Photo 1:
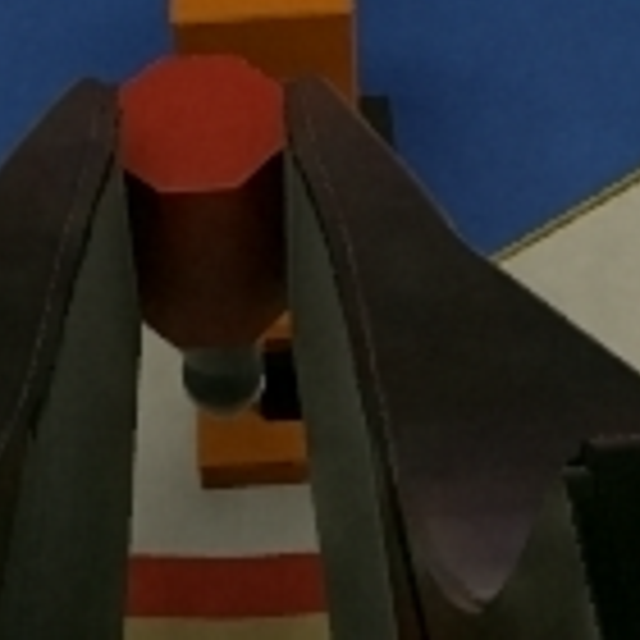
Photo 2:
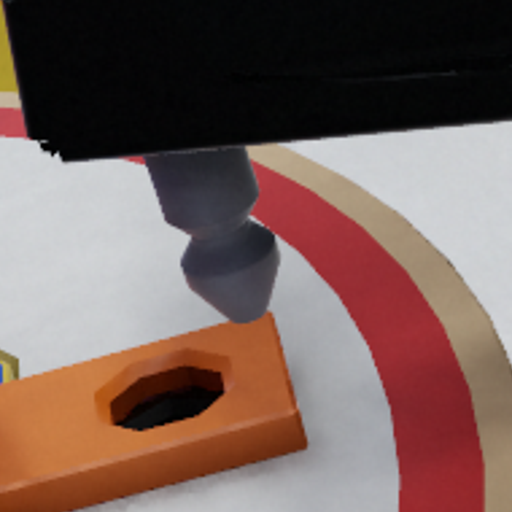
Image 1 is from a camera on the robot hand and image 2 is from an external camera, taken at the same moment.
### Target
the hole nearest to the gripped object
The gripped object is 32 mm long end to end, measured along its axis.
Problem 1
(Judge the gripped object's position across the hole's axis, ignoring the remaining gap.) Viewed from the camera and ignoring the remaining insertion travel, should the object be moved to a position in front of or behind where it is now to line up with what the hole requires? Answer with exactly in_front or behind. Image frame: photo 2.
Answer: behind

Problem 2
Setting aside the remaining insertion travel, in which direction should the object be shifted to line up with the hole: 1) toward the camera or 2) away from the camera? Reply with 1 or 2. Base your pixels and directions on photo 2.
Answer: 2

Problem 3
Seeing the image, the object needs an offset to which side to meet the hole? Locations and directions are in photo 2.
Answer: The left
